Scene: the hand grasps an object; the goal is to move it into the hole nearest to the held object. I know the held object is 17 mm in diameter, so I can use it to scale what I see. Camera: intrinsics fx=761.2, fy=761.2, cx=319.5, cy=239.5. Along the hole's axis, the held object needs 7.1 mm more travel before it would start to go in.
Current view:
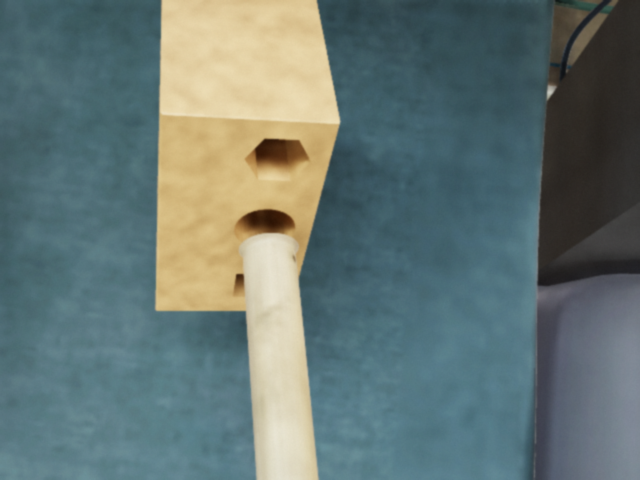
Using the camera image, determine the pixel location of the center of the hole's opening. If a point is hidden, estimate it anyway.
(264, 229)

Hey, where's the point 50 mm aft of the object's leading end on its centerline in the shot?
(282, 419)

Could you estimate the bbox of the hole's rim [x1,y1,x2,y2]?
[234, 209, 295, 247]

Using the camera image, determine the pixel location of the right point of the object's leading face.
(298, 246)

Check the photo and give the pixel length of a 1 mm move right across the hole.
3.5

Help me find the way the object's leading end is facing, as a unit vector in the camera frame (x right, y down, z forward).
[-0.10, -0.85, 0.52]

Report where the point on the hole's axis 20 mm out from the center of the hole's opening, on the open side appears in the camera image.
(270, 285)

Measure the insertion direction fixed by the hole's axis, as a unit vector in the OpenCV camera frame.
[-0.12, -0.78, 0.61]

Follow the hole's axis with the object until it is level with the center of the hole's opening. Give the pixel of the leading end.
(266, 229)

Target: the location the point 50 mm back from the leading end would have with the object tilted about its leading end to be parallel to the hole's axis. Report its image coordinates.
(284, 409)

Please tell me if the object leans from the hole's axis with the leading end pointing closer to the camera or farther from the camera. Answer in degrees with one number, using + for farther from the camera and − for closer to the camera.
-7

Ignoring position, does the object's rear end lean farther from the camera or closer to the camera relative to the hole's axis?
farther

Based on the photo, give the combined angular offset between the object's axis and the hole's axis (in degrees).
7°
